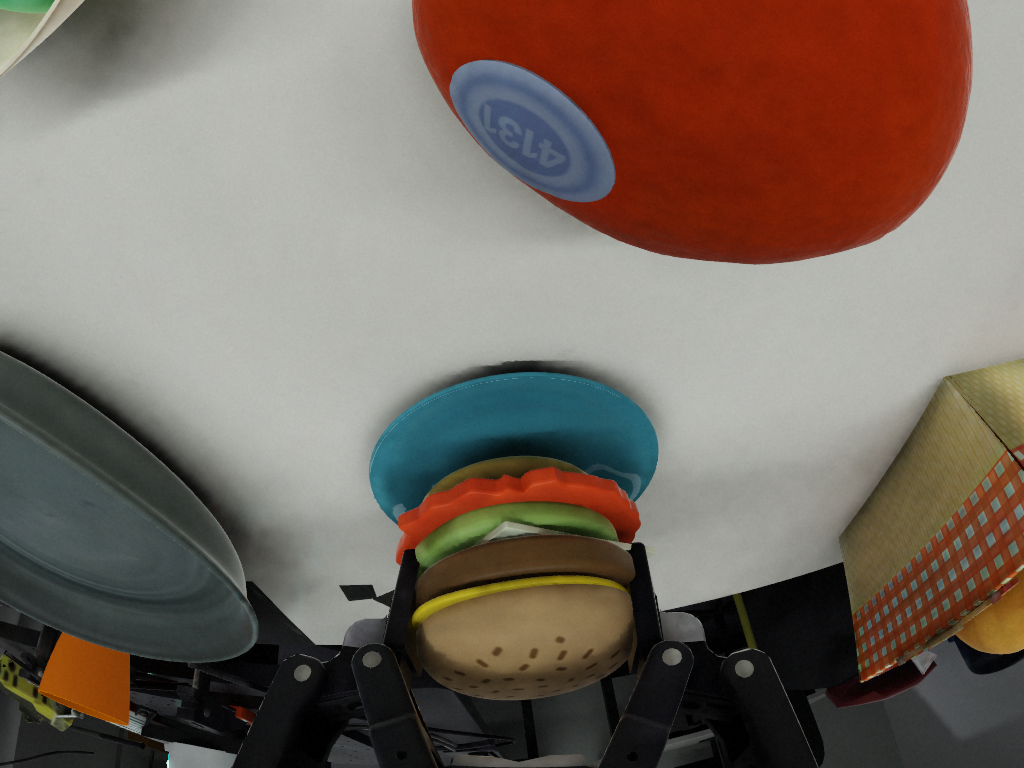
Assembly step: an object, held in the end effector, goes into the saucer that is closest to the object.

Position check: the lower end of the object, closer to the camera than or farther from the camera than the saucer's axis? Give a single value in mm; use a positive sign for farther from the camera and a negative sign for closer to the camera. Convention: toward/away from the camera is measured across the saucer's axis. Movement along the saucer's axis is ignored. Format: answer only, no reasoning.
7.7

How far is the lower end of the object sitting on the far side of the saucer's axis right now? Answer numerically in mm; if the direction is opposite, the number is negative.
7.7

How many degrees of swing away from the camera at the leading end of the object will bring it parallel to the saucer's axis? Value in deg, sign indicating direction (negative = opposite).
1

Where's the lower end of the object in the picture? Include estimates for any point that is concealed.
(510, 504)

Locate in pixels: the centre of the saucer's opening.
(519, 483)

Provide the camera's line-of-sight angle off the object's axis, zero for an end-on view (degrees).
58

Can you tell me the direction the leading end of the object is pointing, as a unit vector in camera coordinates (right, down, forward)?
[-0.10, -0.69, 0.72]

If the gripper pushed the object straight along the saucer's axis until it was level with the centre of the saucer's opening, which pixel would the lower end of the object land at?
(509, 497)
